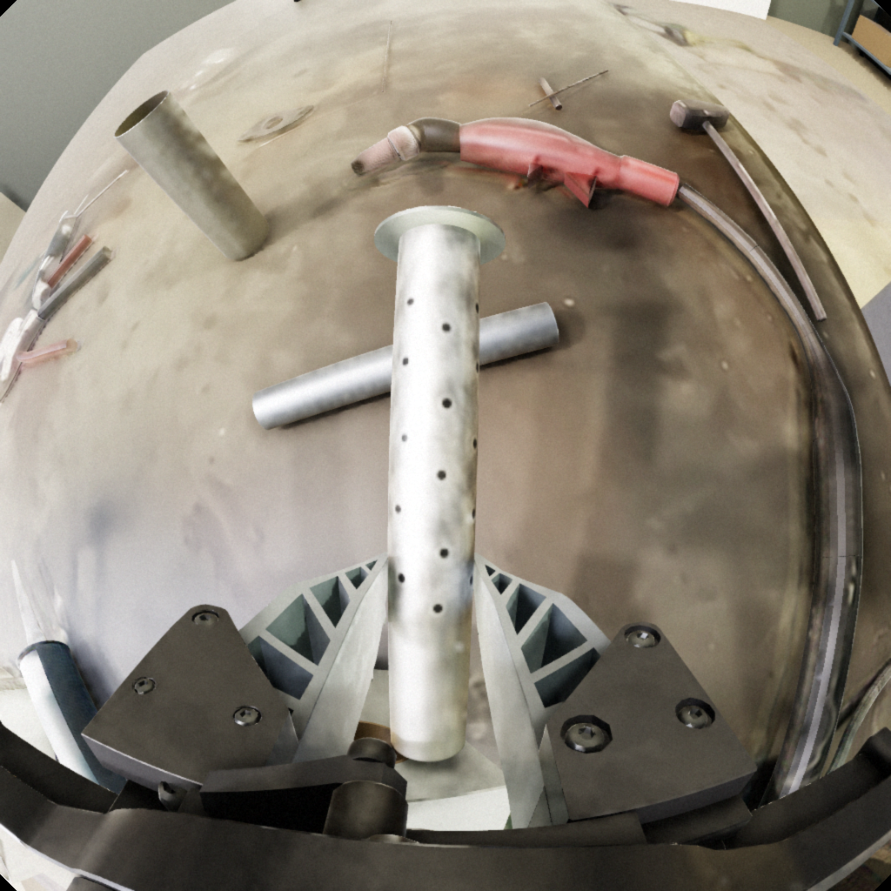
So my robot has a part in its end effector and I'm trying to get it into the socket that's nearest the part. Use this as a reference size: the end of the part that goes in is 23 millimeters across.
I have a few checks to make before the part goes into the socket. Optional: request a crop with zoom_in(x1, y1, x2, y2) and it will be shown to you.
zoom_in(270, 530, 600, 860)
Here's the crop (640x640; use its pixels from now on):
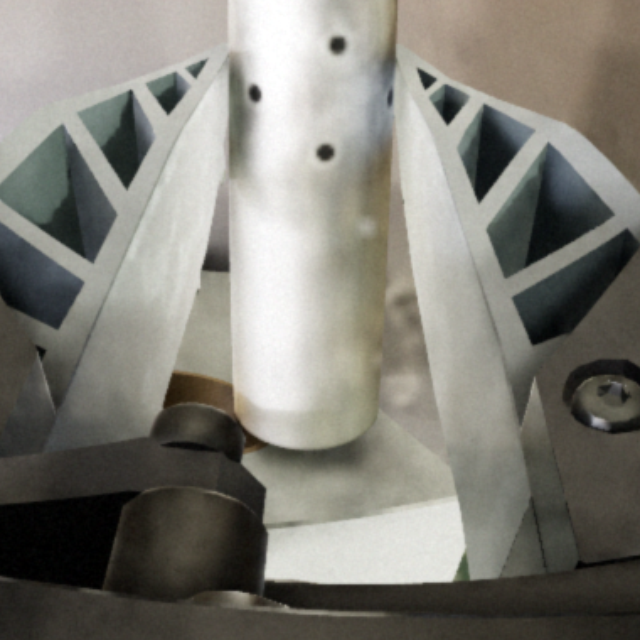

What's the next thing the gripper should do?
Swing the part's tail end 11° right and 12° farther from the camera, pivoting on its leading end. Move the part 17.2 mm left. Then guide it straight in.
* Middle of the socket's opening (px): (194, 409)
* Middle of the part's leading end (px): (306, 406)
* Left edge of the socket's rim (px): (119, 388)
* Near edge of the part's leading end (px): (302, 451)
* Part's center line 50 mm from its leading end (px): (310, 128)
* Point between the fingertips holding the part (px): (313, 93)
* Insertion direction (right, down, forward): [-0.22, 0.95, -0.20]
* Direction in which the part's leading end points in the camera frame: [-0.03, 1.00, -0.01]
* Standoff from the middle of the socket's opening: 5.1 mm
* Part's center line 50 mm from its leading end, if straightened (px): (377, 120)
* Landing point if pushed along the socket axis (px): (299, 432)
